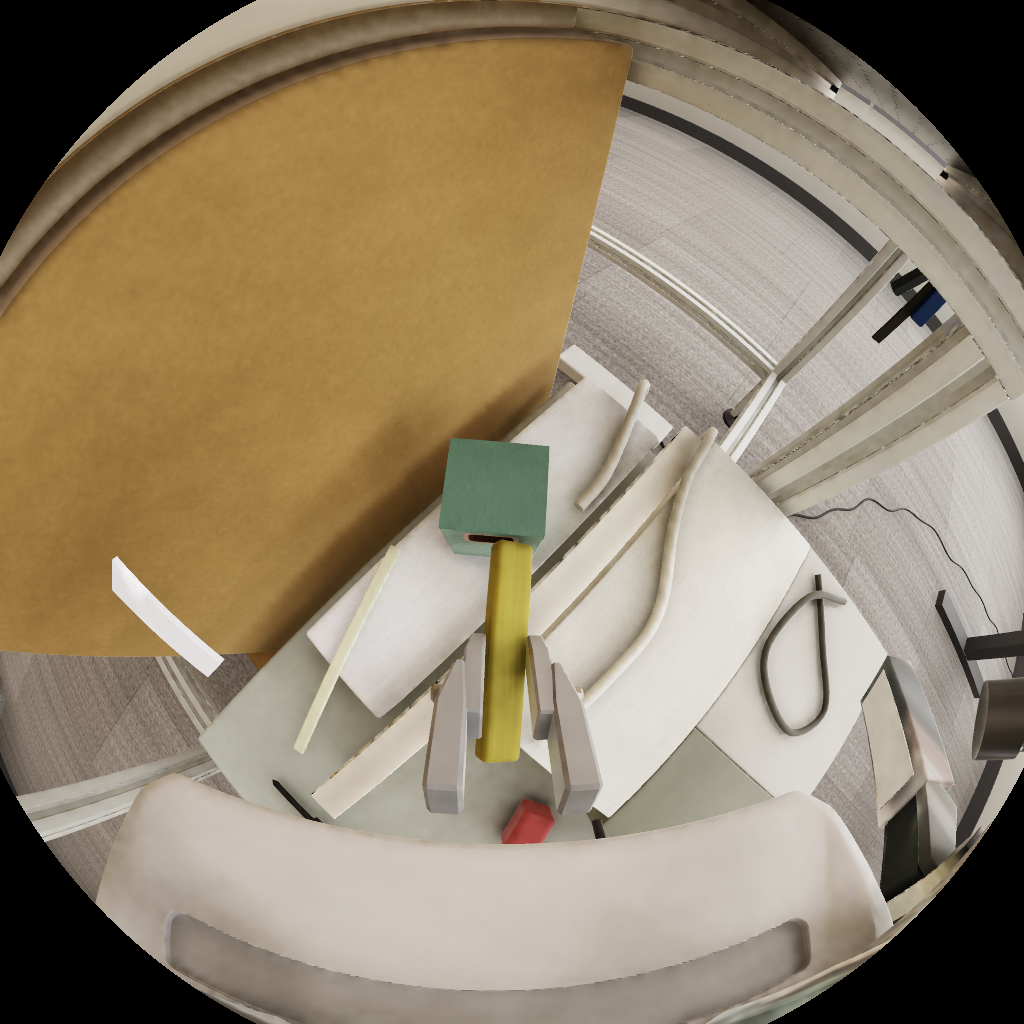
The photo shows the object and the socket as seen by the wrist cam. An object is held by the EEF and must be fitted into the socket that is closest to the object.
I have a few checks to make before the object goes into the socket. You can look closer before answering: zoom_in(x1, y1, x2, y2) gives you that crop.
zoom_in(430, 530, 610, 710)
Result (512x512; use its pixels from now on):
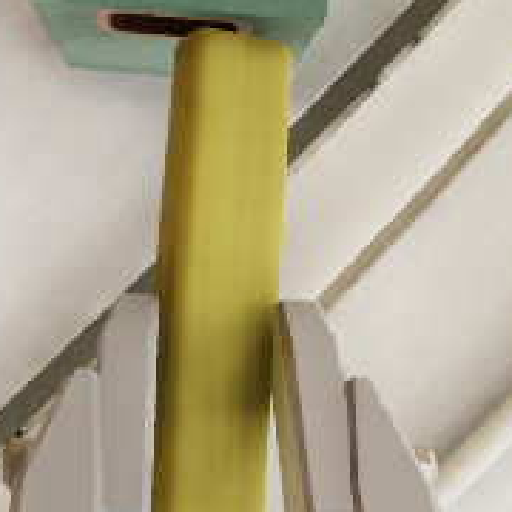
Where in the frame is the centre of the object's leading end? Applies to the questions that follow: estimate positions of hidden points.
(234, 39)
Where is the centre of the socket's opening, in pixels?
(173, 27)
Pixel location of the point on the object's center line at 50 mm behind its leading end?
(213, 331)
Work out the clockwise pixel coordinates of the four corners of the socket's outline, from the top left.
(104, 11), (240, 23), (236, 41), (110, 30)
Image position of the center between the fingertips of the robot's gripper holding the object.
(214, 329)
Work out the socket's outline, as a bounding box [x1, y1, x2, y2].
[104, 11, 240, 41]
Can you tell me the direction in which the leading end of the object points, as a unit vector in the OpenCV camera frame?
[0.07, -0.93, 0.36]
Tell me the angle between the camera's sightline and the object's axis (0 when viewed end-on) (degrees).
73.8°
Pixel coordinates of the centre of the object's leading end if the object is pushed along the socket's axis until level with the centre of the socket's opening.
(235, 28)
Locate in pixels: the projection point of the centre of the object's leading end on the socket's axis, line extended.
(172, 38)
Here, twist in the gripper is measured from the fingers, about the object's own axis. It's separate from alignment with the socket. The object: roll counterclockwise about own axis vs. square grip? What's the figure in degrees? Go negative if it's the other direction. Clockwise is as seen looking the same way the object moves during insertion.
-21.3
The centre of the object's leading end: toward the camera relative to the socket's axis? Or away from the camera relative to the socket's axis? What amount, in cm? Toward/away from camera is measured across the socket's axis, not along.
Can't tell exactly from this view: somewhere between 1.10 cm toward and 0.00 cm. I'd look again from closer, or from another side.
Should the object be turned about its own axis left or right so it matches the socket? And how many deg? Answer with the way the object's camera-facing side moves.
Left, 22.8°
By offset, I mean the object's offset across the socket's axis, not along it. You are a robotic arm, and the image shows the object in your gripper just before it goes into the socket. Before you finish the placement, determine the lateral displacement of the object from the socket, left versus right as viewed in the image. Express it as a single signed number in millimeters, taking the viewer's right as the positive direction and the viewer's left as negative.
+10.8 mm
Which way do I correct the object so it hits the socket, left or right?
left
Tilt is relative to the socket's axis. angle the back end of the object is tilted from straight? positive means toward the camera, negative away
+4.8°
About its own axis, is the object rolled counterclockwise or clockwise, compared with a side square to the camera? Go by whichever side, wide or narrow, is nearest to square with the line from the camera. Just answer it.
Clockwise
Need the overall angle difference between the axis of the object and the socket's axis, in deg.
4.8°
